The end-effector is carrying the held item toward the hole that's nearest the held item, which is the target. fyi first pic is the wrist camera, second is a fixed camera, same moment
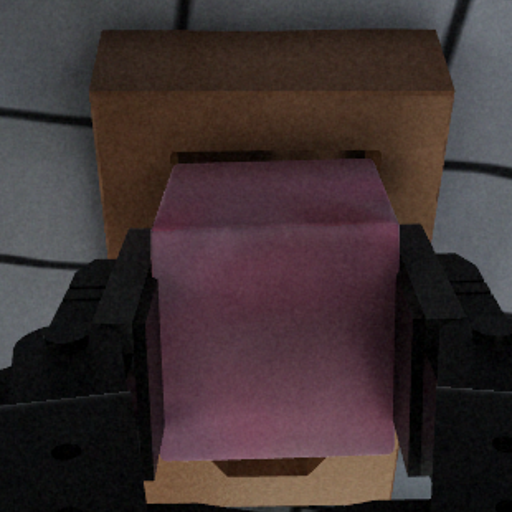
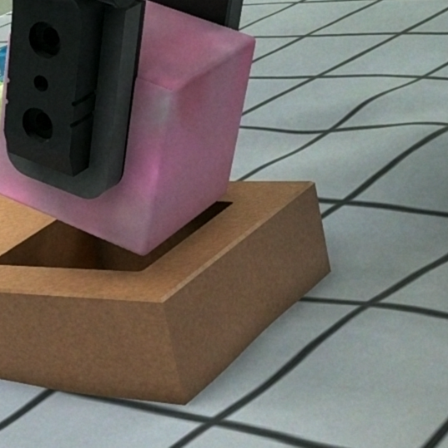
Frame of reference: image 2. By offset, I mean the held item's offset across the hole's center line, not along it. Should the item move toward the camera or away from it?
away
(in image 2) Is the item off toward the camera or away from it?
toward
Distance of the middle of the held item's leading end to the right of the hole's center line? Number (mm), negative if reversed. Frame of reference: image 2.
+1.4
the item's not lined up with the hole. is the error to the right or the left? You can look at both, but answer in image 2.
to the right
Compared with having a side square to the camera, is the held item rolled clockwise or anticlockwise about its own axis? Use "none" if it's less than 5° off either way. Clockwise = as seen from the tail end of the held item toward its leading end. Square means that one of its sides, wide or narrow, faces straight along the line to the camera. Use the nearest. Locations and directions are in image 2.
clockwise
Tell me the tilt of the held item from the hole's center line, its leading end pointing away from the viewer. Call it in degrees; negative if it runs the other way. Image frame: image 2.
+13
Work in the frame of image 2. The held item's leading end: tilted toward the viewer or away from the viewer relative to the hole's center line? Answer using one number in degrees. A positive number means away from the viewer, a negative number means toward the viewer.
+13
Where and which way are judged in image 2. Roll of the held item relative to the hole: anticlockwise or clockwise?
anticlockwise
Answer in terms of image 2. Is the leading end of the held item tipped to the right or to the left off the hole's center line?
left
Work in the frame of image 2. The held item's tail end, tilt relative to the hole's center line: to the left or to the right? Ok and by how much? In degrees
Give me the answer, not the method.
18° right
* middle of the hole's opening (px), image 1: [273, 234]
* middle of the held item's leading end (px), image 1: [274, 259]
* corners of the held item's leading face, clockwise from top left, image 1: [171, 161], [373, 156], [371, 352], [181, 356]
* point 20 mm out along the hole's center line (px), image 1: [277, 316]
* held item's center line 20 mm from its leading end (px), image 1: [277, 306]
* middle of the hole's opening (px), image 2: [111, 232]
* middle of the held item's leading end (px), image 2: [110, 193]
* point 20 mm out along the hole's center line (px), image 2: [90, 138]
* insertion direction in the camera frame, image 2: [0.22, 0.94, 0.27]
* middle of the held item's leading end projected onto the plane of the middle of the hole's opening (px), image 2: [119, 232]
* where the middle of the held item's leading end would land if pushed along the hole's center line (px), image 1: [273, 227]
